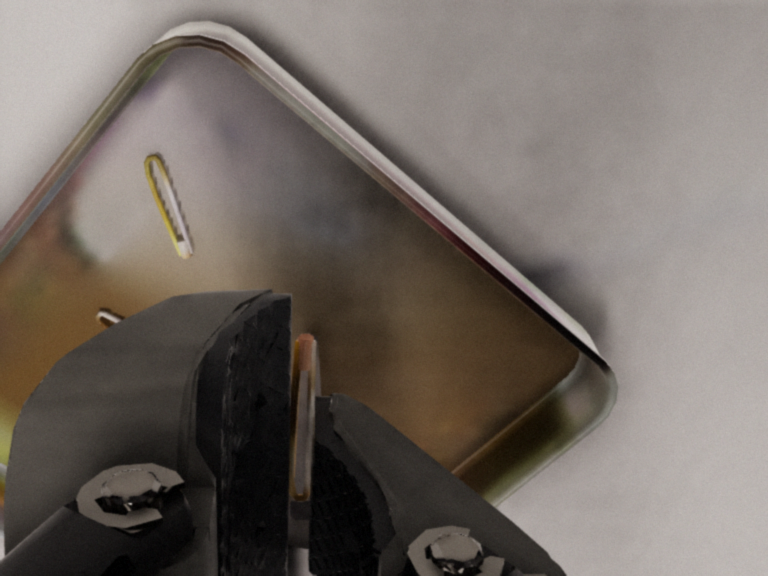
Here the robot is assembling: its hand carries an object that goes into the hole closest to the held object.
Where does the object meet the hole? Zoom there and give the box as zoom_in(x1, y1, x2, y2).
zoom_in(150, 316, 410, 576)
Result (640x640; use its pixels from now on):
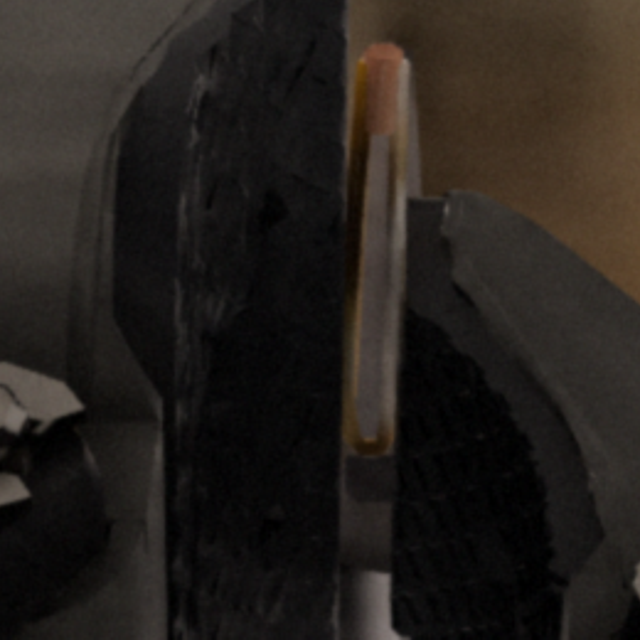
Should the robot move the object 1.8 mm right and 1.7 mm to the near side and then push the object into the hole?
No. Tilt the object's tail end 8° to the near side, pivoting on its leading end. Then make that move, and guide it straight in.
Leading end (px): [367, 456]
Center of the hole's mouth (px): [395, 478]
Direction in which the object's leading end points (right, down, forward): [-0.07, 0.92, 0.37]
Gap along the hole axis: 0.2 mm
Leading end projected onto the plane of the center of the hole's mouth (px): [367, 458]
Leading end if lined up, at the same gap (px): [395, 476]
